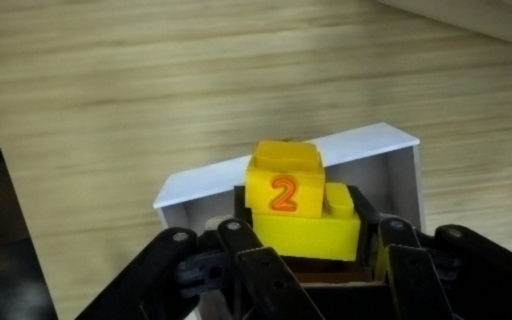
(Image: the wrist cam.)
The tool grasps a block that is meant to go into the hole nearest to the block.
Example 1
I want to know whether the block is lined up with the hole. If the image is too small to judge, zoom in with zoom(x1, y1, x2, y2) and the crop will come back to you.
zoom(160, 50, 430, 320)
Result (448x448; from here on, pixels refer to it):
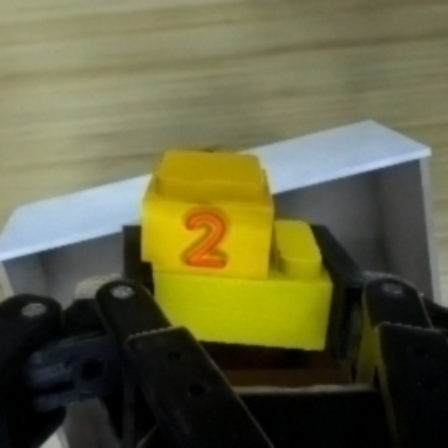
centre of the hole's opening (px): (248, 337)
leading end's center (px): (229, 311)
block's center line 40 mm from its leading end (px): (239, 177)
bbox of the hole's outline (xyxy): [167, 309, 343, 371]
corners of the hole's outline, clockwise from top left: (167, 311), (306, 309), (343, 368), (176, 371)
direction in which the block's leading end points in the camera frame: [-0.03, 0.95, 0.31]
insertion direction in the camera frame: [-0.03, 0.95, 0.30]
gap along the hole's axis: 19 mm
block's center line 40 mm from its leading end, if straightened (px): (239, 176)
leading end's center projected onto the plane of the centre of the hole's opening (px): (225, 369)
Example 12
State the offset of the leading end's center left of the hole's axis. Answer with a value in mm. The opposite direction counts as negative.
6
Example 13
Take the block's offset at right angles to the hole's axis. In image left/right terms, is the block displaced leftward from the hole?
Yes
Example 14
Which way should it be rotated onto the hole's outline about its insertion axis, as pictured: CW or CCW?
CCW
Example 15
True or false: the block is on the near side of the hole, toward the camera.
True
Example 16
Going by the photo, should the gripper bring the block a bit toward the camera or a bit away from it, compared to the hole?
A bit away from the camera, 19 mm.
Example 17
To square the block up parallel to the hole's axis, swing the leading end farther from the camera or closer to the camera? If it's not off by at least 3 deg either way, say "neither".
neither
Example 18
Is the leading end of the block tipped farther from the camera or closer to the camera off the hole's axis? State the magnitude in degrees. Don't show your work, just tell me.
farther, 1 deg
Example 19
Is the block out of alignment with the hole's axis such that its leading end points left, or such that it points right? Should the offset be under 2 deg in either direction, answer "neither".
neither
